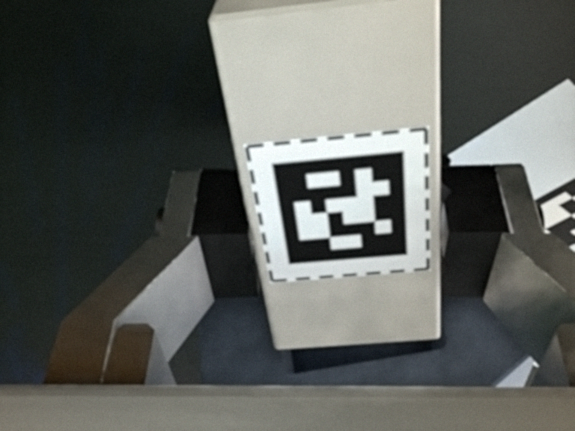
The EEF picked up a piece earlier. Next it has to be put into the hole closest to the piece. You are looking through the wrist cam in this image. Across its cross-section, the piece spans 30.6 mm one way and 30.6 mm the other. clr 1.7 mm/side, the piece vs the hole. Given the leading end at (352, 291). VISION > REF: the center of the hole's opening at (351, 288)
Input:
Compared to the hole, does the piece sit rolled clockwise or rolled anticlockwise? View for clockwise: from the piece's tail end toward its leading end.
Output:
Clockwise

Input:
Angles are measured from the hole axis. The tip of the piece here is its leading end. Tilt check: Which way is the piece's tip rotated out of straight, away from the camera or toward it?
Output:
The tip is rotated 20.3° toward the camera.

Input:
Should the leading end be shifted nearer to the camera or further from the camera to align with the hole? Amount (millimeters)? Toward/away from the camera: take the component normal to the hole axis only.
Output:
6.3 mm further

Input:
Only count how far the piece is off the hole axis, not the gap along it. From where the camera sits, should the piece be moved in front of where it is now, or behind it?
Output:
behind
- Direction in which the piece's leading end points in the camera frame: [0.13, 0.81, 0.57]
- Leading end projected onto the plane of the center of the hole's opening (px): (355, 314)
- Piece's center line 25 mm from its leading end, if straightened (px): (344, 222)
